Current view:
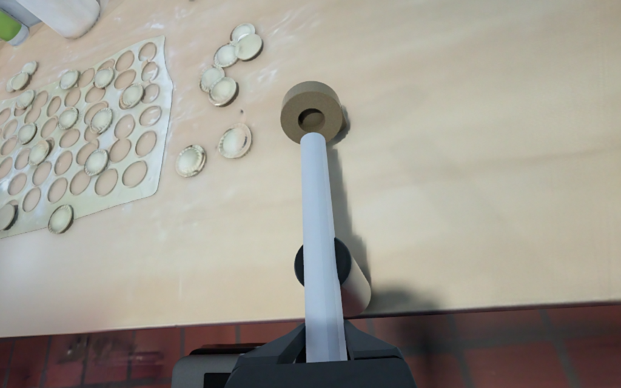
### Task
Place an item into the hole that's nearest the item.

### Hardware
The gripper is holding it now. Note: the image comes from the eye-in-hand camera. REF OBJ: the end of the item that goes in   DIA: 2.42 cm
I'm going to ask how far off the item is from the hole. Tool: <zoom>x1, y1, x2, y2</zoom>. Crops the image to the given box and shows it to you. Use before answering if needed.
<zoom>240, 40, 410, 210</zoom>
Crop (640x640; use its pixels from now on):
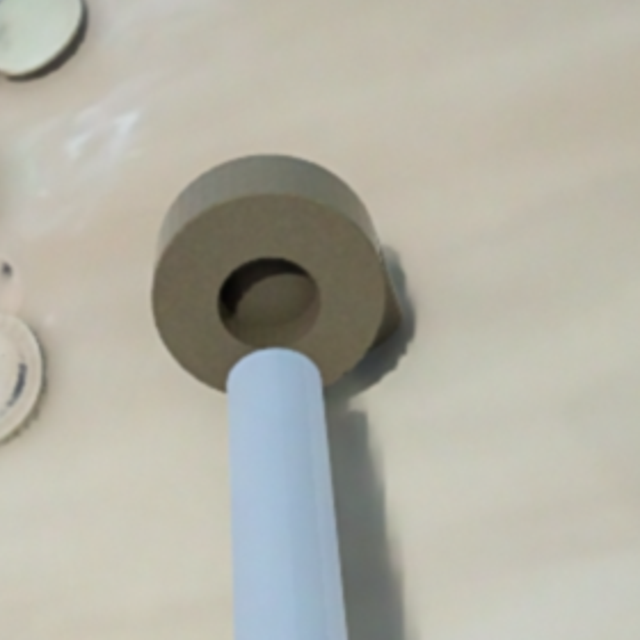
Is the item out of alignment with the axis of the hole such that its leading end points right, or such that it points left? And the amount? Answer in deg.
left, 1°
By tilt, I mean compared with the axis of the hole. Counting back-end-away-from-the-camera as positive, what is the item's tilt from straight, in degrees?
9 degrees
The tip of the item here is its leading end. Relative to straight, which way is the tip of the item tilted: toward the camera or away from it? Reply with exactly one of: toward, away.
toward
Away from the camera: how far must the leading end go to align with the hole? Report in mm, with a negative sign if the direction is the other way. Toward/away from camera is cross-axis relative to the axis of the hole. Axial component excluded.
-2.8
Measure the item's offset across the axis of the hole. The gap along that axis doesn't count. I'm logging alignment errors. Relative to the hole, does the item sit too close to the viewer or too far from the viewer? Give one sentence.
It sits too far from the viewer.
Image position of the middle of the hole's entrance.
(269,304)
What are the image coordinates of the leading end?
(274,383)
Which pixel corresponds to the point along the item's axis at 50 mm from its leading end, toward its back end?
(284,535)
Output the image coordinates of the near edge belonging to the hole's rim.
(266,257)
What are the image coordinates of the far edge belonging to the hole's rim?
(271,349)
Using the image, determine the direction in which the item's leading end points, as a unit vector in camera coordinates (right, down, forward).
[-0.04, -0.81, 0.58]
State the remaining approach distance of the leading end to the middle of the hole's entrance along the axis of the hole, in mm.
33.4 mm
